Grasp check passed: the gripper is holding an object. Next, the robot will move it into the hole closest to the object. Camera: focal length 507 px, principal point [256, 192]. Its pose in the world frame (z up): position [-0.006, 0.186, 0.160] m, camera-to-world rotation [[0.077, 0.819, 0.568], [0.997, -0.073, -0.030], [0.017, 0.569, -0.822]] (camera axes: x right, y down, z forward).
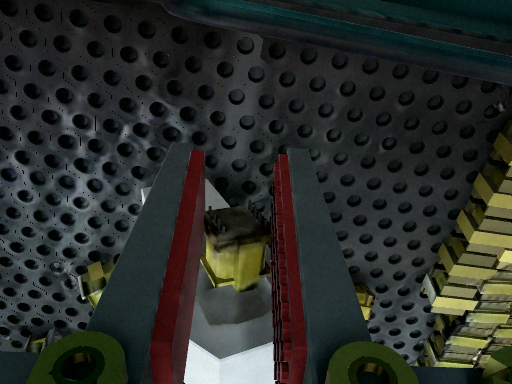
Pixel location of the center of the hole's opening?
[233, 289]
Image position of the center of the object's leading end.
[234, 270]
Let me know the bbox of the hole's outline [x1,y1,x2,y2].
[188, 259, 279, 324]
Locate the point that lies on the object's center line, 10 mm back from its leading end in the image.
[236, 236]
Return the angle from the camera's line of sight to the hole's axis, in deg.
44.4°
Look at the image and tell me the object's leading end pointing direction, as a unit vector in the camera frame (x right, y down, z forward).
[-0.06, 0.89, 0.45]
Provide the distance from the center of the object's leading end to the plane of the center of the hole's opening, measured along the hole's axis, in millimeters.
12.3 mm
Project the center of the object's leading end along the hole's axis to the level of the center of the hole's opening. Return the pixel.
[233, 304]
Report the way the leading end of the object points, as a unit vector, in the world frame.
[0.98, -0.14, 0.14]
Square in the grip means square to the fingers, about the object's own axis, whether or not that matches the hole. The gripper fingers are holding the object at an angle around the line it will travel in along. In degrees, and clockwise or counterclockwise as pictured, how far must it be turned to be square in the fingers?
22.5 degrees, clockwise
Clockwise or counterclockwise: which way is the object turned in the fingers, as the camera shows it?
counterclockwise
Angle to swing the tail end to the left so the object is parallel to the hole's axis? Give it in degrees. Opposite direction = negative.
+0.8
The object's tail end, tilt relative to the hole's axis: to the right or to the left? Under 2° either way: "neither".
neither
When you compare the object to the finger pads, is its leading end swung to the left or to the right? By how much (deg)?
left, 0.4°
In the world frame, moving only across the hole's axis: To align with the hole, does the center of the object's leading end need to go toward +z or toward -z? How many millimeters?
-z, 5.4 mm
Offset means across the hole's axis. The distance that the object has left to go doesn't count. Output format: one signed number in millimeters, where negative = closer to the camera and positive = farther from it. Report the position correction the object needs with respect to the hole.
5.4
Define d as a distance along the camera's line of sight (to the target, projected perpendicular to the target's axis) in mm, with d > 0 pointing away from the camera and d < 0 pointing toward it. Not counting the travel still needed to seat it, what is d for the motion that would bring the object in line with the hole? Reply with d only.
5.4
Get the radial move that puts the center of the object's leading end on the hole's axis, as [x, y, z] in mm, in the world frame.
[0.0, -0.2, -5.4]
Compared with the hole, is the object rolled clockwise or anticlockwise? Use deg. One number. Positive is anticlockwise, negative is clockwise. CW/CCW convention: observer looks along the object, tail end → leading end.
-1.7
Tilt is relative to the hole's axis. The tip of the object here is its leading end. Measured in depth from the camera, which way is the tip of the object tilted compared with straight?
Toward the camera
